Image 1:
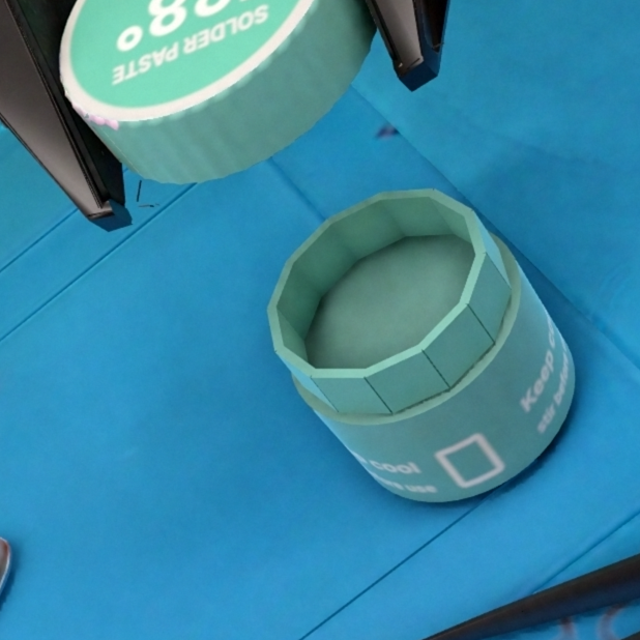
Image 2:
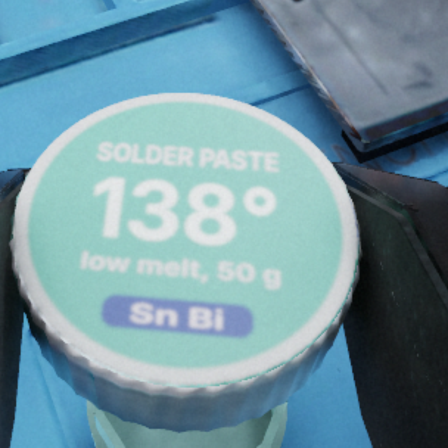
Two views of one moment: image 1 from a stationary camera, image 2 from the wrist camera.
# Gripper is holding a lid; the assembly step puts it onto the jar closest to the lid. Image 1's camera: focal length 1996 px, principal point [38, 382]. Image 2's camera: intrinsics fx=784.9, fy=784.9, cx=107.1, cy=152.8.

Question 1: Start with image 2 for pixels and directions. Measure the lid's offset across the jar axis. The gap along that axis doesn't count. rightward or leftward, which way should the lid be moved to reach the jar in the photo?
rightward

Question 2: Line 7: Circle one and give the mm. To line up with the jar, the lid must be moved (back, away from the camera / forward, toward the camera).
Back, away from the camera, 2 mm

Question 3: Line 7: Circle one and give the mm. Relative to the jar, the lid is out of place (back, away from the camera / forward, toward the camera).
Forward, toward the camera, 2 mm

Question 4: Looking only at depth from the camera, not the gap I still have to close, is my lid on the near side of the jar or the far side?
It's on the near side.

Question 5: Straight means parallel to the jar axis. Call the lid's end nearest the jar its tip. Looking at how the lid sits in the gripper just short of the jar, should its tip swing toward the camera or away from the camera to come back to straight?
Its tip should swing 2° away from the camera.
